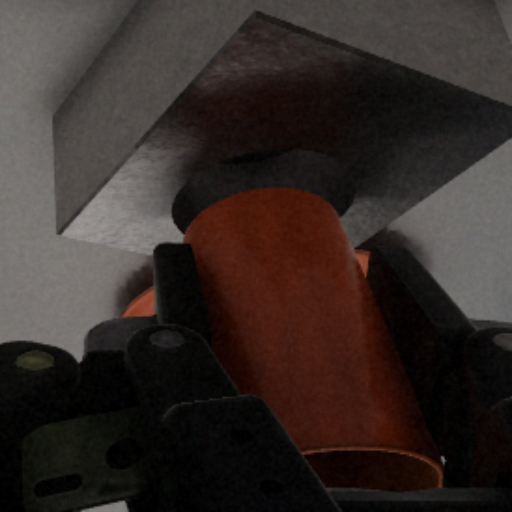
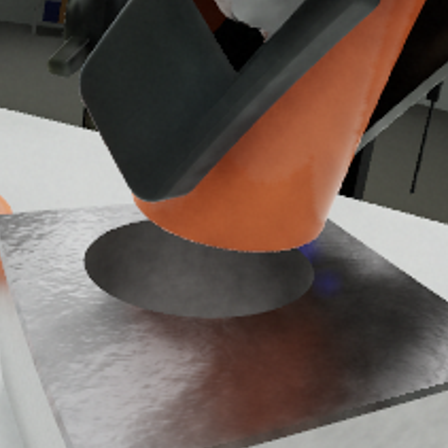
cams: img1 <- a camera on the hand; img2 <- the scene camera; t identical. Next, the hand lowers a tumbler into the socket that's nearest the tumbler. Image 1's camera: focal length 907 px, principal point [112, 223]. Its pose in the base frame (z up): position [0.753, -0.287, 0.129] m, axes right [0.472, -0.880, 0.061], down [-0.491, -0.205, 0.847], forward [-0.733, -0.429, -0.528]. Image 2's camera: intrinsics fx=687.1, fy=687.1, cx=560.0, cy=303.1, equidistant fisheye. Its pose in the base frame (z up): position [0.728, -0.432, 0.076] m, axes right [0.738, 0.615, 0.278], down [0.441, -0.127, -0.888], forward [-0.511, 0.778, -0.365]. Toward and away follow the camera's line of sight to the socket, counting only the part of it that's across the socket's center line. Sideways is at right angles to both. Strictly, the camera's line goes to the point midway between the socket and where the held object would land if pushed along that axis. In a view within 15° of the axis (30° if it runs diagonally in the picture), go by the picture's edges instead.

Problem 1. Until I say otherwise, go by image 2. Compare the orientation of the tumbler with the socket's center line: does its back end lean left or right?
right

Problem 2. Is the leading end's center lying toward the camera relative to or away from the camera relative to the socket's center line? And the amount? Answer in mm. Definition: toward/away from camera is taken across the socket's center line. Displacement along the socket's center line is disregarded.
0 mm

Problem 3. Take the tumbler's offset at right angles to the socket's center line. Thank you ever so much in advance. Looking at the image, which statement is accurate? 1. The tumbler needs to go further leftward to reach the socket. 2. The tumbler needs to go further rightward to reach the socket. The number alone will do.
1

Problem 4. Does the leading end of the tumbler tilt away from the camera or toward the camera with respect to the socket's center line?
away
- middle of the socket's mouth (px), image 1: [263, 203]
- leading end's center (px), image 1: [260, 235]
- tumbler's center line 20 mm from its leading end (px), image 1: [278, 324]
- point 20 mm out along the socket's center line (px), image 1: [279, 291]
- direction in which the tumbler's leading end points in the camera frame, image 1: [-0.06, -0.79, 0.61]
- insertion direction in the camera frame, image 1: [-0.06, -0.85, 0.53]
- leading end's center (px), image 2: [227, 206]
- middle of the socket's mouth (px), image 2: [199, 260]
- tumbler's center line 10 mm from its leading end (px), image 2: [241, 144]
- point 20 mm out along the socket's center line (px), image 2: [213, 133]
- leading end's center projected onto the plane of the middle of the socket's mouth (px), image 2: [221, 261]
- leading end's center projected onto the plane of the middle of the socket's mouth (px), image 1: [253, 196]
